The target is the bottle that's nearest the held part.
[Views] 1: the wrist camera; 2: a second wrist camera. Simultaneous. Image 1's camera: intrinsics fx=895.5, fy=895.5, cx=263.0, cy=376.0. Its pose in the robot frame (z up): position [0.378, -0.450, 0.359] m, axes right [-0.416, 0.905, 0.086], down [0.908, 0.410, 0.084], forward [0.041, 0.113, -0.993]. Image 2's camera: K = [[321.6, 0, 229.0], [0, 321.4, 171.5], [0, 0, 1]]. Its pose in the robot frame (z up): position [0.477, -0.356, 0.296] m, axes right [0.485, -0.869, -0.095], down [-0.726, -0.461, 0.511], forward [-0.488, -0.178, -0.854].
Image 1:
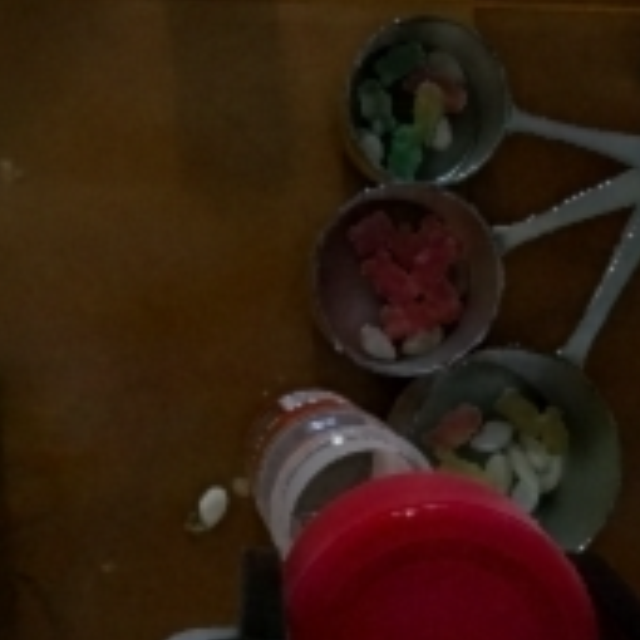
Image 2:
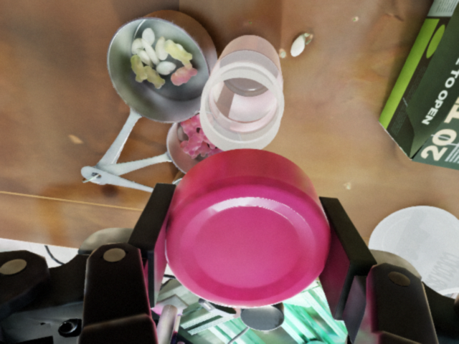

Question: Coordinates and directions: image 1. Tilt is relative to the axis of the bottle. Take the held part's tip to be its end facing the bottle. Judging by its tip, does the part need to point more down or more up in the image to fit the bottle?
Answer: down
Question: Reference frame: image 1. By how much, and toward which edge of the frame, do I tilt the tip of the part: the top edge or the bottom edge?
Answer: 3° toward the bottom edge
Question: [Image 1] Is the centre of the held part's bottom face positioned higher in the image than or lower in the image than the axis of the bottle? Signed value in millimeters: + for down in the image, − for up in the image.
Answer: -6
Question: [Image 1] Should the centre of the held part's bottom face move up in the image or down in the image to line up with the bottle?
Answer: Down
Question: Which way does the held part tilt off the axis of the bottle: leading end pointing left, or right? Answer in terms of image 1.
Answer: Right
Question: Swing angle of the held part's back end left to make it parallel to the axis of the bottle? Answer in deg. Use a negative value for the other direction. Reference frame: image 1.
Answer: -5
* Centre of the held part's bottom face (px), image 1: [419, 612]
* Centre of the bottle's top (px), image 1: [359, 516]
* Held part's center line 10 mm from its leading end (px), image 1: [429, 636]
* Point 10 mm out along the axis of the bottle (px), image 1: [366, 524]
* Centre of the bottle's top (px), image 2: [241, 107]
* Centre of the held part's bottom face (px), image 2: [244, 215]
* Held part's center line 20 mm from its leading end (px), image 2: [247, 253]
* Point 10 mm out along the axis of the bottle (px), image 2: [240, 113]
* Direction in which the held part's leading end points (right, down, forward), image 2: [0.01, -0.47, 0.88]
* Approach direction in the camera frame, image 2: [0.10, -0.51, 0.85]
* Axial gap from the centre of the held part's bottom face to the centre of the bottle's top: 96 mm
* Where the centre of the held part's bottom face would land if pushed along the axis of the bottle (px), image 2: [253, 117]
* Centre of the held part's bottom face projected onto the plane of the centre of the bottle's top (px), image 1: [333, 497]
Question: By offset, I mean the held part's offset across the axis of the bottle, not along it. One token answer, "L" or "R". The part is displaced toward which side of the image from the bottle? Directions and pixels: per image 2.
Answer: R
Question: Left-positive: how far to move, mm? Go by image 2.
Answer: 8 mm
